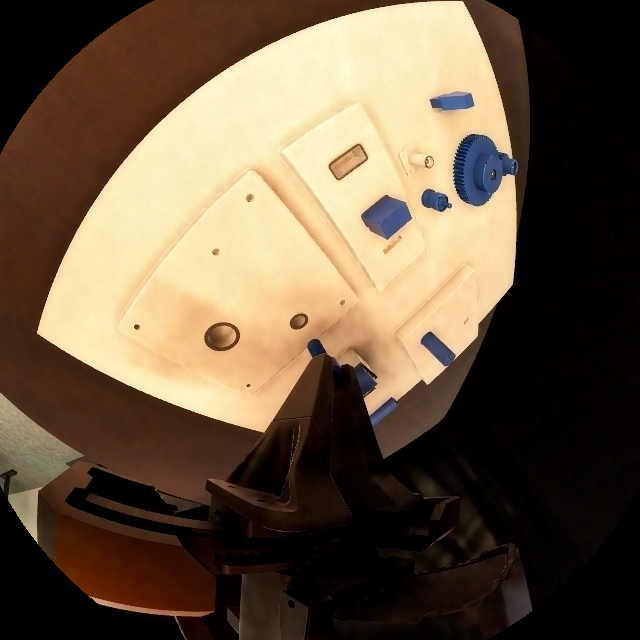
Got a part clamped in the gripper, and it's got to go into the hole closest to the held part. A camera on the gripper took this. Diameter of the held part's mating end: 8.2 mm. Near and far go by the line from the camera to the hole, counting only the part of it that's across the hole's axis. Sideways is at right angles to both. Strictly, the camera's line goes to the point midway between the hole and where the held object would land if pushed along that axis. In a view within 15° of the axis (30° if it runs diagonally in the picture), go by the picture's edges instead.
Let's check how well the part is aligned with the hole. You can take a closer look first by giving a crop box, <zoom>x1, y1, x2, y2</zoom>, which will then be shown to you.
<zoom>250, 290, 350, 390</zoom>
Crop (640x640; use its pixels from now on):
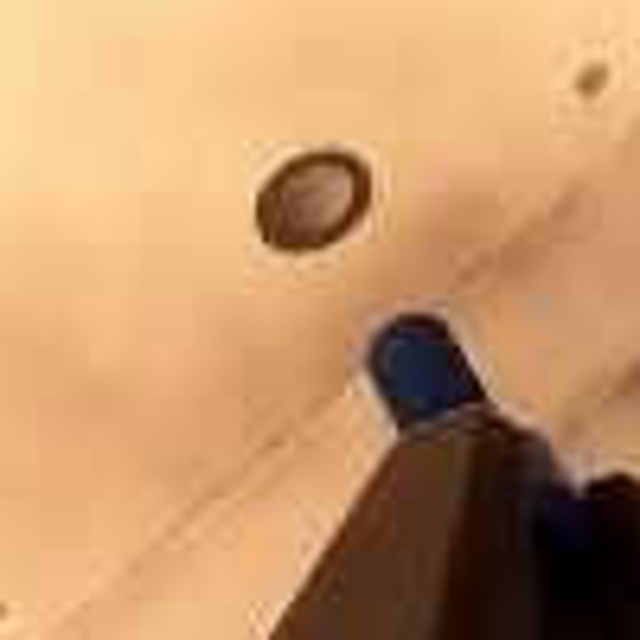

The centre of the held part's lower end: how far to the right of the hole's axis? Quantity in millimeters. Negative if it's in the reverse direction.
0

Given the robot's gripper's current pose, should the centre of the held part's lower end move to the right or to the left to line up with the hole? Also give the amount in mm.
0 mm

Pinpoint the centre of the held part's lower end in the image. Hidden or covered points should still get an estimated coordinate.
[408, 349]

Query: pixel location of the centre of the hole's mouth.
[313, 203]

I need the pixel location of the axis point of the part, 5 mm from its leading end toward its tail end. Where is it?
[425, 381]

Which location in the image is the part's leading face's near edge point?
[389, 318]

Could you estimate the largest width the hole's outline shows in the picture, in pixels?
89

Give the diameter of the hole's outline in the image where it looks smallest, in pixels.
65

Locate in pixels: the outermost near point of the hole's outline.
[296, 174]

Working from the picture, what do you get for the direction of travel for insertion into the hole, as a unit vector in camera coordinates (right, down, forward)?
[-0.41, -0.57, 0.71]

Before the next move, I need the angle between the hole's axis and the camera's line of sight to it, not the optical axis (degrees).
42

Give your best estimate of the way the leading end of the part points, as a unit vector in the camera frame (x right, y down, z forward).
[-0.32, -0.48, 0.82]

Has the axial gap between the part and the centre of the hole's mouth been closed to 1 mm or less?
No

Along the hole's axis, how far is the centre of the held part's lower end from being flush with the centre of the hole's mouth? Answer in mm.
23 mm

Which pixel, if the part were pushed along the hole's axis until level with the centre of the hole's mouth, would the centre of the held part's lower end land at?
[315, 200]

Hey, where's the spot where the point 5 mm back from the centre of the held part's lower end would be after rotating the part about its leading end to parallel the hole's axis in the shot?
[431, 386]
